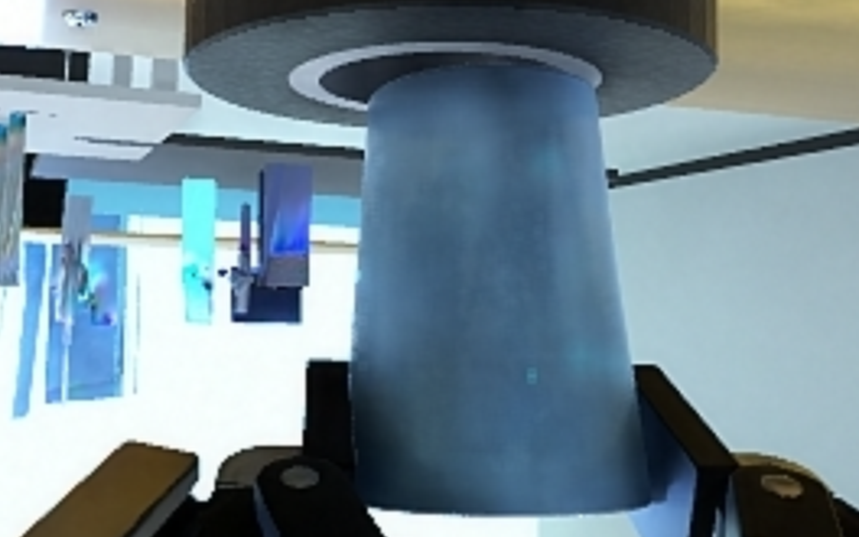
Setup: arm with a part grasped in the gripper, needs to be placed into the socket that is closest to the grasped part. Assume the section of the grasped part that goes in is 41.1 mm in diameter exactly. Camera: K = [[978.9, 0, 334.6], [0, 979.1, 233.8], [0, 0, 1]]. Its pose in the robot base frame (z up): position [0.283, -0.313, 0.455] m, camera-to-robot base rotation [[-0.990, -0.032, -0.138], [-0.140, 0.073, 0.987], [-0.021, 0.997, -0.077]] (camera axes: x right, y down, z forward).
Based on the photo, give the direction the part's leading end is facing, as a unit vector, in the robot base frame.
[0.01, 0.08, -1.00]
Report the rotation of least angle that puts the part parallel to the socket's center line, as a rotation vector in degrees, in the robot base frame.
[-5, 1, 0]
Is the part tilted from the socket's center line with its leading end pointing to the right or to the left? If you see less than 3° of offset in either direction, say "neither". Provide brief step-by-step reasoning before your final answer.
Leading end at [480, 97]
50 mm back along its center line: [488, 397]
If it were straight, that would be at [477, 396]
The difference has a component of 10.5 px to the right
At about 6.2 px/mm, that's 10.5 / 6.2 = 1.7 mm
Its rear end leans asin(1.7 / 50) = 2° that way, so its leading end points to the left
Final answer: neither
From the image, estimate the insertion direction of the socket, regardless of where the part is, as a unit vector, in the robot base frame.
[0.00, 0.00, -1.00]
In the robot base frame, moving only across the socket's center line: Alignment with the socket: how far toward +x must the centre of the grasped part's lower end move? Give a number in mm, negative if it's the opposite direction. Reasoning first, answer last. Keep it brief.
Move to the right ≈ -6.3 mm, along [-0.96, -0.26, 0.00]
Move further from the camera ≈ -1.9 mm, along [-0.26, 0.96, 0.00]
x: -6.3 × -0.96 + -1.9 × -0.26 = 6.5 mm
Final answer: +6.5
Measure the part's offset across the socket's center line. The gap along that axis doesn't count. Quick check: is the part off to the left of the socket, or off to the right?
It's off to the right.
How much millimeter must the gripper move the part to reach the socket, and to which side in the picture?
6.3 mm to the left
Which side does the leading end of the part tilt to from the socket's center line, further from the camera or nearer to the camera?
further
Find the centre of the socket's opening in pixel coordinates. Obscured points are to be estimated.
[442, 84]
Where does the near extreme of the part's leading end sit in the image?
[482, 60]
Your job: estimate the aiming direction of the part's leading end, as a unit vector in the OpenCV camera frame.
[0.00, -0.99, 0.15]
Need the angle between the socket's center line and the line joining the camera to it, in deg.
77°
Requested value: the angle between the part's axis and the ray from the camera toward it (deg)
73°
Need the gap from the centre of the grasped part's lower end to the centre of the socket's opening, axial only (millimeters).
1.9 mm
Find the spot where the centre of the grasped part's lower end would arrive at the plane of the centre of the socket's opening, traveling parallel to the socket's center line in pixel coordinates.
[480, 86]
